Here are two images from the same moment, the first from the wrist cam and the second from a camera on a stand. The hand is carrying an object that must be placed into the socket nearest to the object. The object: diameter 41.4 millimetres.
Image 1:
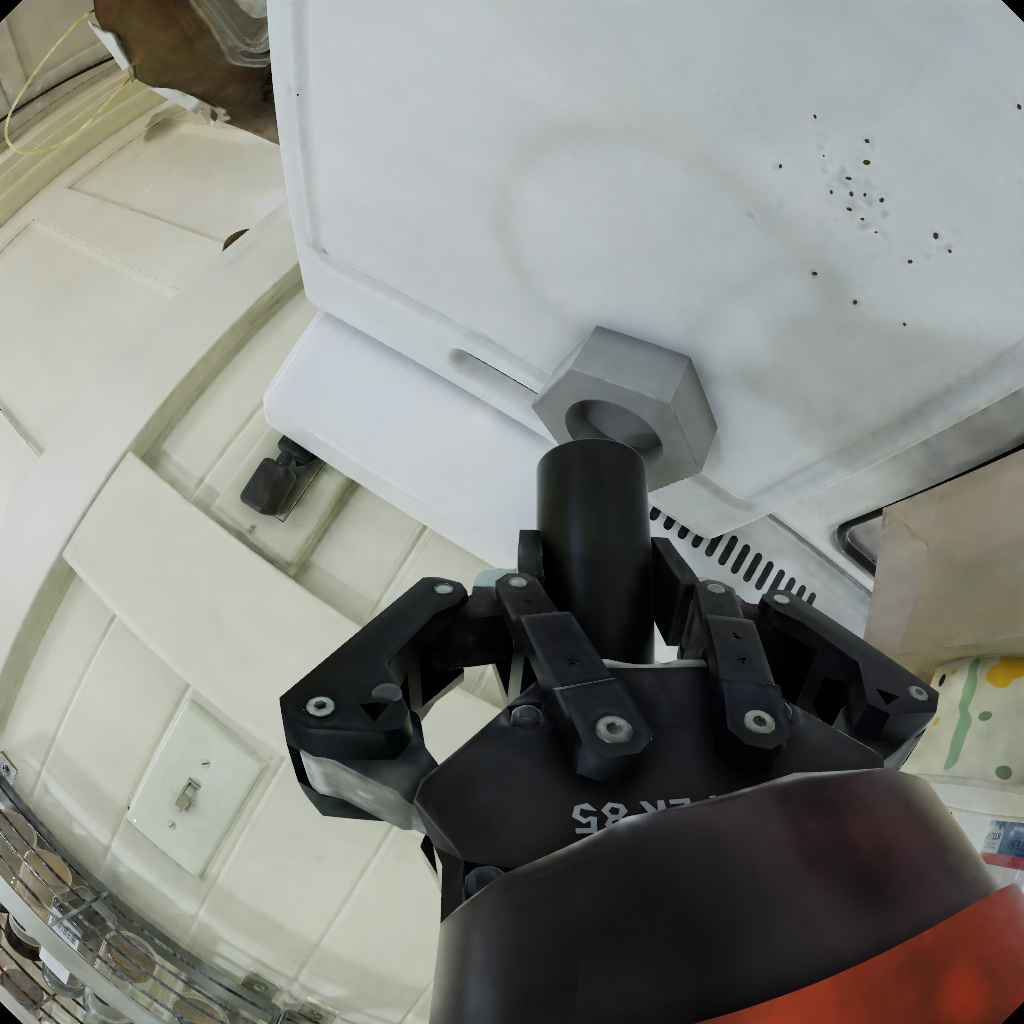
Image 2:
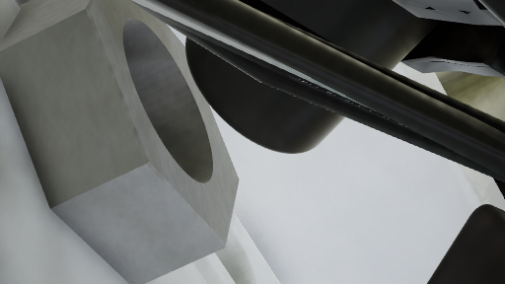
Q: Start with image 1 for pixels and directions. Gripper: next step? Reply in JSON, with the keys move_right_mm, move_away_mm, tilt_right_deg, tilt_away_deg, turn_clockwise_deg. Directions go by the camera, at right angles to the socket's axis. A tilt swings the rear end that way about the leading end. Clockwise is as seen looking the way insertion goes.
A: {"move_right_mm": 2.2, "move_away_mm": 6.8, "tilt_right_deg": -25, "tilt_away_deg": 7, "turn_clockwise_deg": 0}
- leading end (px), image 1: [590, 468]
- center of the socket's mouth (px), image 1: [613, 438]
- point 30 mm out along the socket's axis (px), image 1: [582, 496]
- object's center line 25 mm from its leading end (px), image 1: [593, 528]
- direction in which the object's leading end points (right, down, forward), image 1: [0.05, -0.89, 0.46]
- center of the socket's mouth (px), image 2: [169, 100]
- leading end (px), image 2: [252, 86]
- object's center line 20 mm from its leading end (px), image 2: [304, 34]
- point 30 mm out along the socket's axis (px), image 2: [279, 47]
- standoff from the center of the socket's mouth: 21.1 mm
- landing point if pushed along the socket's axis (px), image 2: [174, 123]
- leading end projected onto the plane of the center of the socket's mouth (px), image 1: [612, 427]
